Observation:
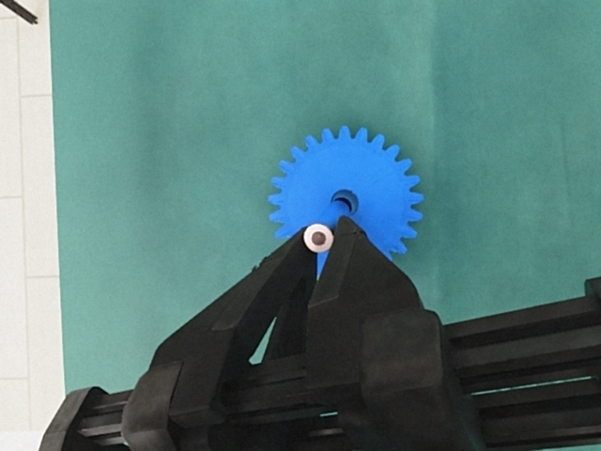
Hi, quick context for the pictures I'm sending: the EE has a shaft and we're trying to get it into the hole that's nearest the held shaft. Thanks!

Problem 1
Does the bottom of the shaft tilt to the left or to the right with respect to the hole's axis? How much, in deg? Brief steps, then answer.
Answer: Bottom at [338, 211]
50 mm back along its center line: [318, 238]
If it were straight, that would be at [342, 206]
The difference has a component of 23.9 px to the left
At about 2.64 px/mm, that's 23.9 / 2.64 = 9.1 mm
Its rear end leans asin(9.1 / 50) = 10° that way, so its bottom points to the right
Final answer: right, 10 deg
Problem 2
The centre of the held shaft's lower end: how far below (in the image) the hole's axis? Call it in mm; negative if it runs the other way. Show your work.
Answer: Bottom at [338, 211], hole at [344, 203]
Gap along the axis ≈ 5.5 mm
Pushed straight in, it lands at [337, 212]
Its miss has a component of 9.4 px toward the bottom of the picture
Scale that way ≈ 1.91 px/mm
Offset = 9.4 / 1.91 = 4.9 mm
Final answer: 4.9
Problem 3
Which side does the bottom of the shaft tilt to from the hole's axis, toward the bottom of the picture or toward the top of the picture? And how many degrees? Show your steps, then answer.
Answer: Bottom at [338, 211]
50 mm back along its center line: [318, 238]
If it were straight, that would be at [342, 206]
The difference has a component of 32.3 px toward the bottom of the picture
At about 2.63 px/mm, that's 32.3 / 2.63 = 12.3 mm
Its rear end leans asin(12.3 / 50) = 14° that way, so its bottom points toward the top of the picture
Final answer: up, 14 deg
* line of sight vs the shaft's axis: 15 deg
